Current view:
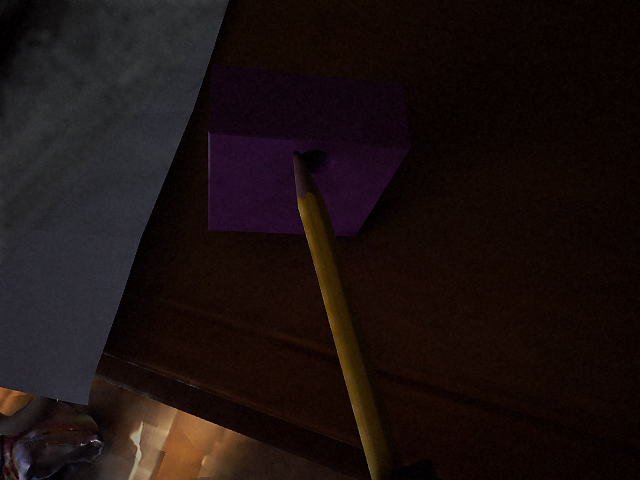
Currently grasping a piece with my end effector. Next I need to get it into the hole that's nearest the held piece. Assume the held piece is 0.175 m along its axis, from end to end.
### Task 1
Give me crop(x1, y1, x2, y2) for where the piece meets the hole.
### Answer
crop(240, 70, 400, 230)
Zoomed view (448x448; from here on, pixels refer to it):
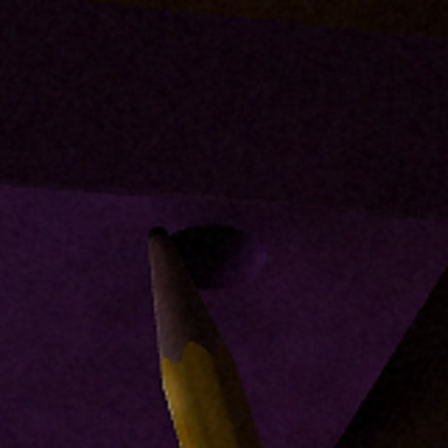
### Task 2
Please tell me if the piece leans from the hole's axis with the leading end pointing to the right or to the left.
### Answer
left
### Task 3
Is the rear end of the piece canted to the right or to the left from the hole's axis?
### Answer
right
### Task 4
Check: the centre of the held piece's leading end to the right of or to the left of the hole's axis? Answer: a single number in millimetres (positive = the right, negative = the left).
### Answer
-5.2
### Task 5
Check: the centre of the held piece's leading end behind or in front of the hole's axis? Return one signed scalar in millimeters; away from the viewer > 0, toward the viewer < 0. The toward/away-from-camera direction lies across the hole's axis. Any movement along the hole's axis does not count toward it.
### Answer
-8.5
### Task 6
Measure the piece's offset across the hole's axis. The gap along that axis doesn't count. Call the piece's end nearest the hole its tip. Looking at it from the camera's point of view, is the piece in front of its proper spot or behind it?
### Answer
front
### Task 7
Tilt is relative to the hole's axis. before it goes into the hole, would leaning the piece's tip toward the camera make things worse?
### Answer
no
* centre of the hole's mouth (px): (209, 258)
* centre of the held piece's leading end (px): (156, 229)
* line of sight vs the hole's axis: 57.5°
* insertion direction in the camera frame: [-0.04, -0.91, 0.41]
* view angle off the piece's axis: 54.2°
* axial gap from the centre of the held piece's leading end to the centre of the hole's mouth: 1.8 mm
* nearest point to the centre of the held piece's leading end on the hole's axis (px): (209, 273)
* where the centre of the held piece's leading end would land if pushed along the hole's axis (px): (156, 213)
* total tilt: 12.0°
